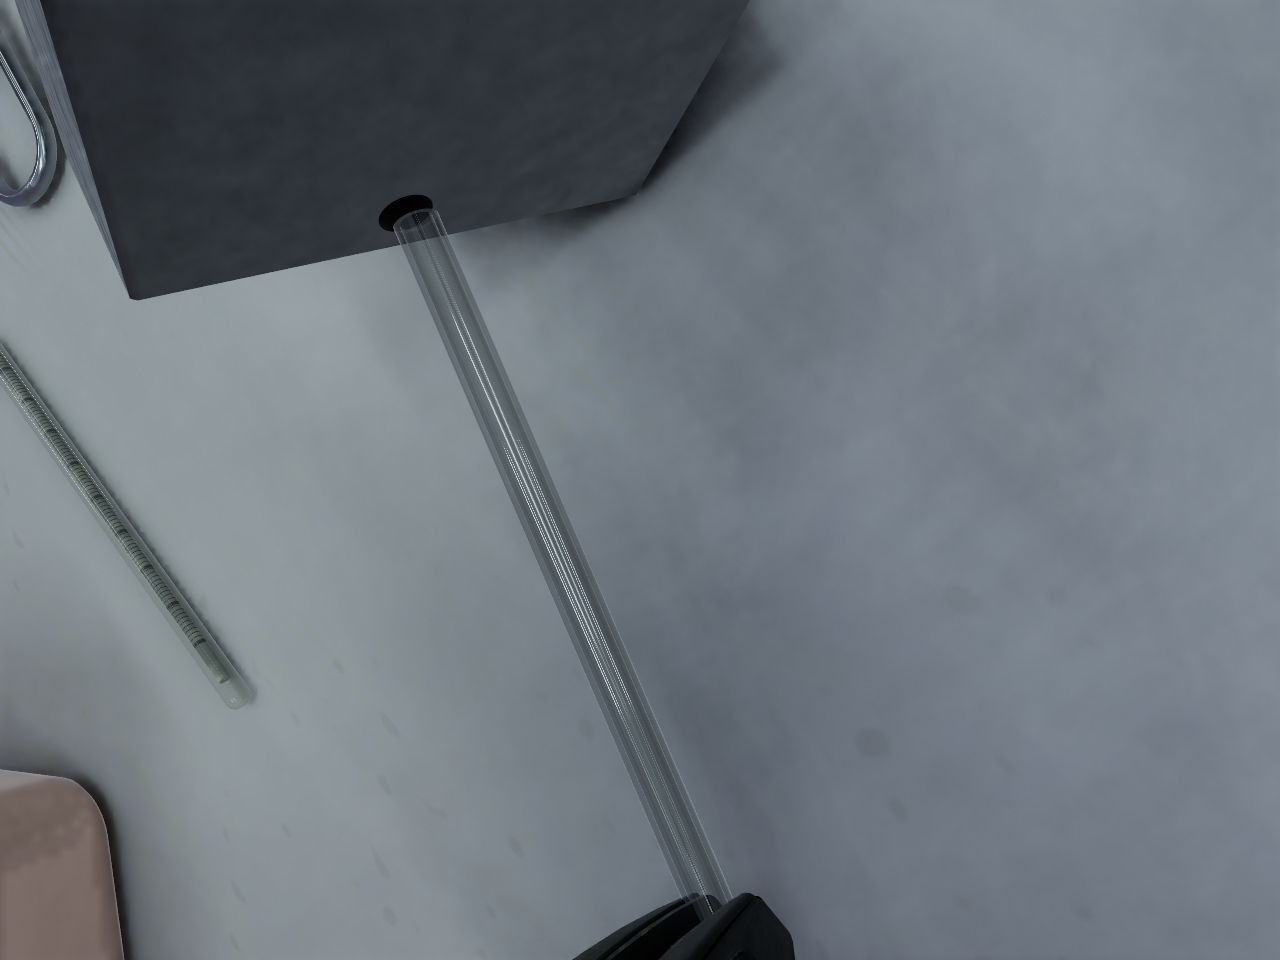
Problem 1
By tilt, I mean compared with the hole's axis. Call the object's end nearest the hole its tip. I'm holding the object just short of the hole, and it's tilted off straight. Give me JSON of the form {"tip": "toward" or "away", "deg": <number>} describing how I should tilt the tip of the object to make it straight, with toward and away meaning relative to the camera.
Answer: {"tip": "away", "deg": 8}
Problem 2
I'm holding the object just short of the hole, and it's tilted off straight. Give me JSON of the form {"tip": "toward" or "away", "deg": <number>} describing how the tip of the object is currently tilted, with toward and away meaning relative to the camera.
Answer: {"tip": "toward", "deg": 8}
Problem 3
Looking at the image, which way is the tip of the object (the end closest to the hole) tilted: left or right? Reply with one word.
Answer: right
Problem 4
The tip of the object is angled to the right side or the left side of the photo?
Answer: It is angled to the right side.
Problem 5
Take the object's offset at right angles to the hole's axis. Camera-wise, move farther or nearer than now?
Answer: Farther
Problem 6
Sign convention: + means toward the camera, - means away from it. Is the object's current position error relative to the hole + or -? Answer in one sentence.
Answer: The error is +.
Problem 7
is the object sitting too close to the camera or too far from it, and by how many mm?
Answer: too close to the camera, 1.8 mm
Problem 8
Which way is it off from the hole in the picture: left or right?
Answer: Right
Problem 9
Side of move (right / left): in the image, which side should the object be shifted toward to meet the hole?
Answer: Left
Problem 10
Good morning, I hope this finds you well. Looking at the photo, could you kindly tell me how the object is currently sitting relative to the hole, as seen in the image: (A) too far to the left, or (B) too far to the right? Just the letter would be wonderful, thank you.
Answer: B
